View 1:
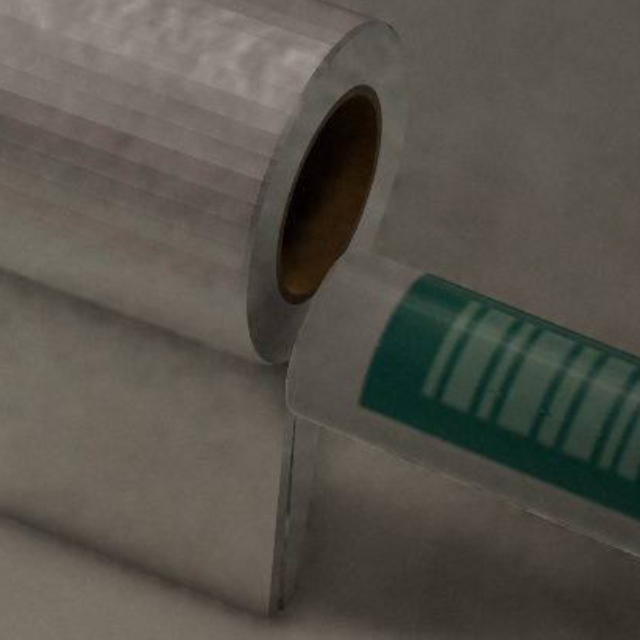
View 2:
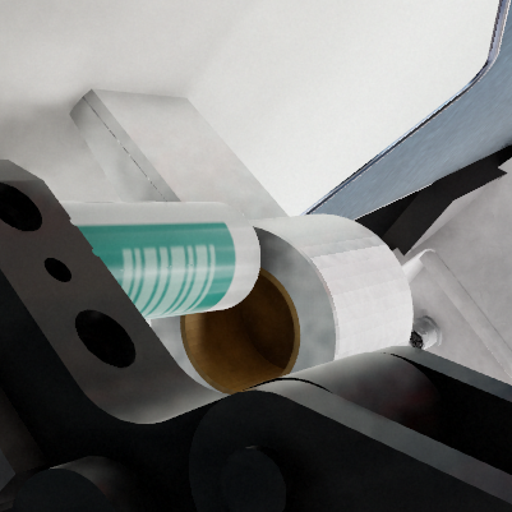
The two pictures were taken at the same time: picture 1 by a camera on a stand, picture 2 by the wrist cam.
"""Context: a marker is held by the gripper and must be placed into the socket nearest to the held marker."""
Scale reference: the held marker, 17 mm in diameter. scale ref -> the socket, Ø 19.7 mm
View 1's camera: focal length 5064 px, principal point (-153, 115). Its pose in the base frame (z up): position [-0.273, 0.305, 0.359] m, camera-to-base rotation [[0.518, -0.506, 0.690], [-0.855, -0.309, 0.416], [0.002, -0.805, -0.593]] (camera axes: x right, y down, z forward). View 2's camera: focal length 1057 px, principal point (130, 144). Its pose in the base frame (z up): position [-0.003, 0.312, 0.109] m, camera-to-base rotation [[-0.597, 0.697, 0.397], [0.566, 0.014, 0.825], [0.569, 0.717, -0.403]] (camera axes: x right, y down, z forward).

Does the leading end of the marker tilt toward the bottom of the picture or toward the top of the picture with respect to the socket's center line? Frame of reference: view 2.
Down

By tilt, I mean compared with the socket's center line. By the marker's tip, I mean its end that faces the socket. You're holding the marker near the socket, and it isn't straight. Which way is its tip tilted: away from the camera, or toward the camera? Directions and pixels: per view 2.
toward

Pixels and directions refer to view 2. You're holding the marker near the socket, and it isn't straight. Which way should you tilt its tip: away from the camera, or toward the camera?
away
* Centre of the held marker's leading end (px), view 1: (324, 328)
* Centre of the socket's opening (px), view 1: (329, 195)
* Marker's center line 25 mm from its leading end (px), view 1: (568, 428)
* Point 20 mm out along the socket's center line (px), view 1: (524, 263)
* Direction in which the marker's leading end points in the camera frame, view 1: [-0.86, -0.35, 0.36]
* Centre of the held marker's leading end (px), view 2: (215, 255)
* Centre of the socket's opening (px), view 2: (238, 329)
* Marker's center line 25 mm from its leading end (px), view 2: (117, 262)
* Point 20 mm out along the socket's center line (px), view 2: (171, 347)
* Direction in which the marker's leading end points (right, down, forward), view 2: [0.62, 0.05, 0.79]
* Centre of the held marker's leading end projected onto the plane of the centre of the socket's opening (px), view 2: (226, 253)
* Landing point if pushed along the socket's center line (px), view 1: (291, 316)

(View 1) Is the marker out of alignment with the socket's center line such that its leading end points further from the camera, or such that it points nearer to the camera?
Nearer

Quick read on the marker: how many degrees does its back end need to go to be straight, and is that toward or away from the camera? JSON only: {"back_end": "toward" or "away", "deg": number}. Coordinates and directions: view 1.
{"back_end": "toward", "deg": 3}
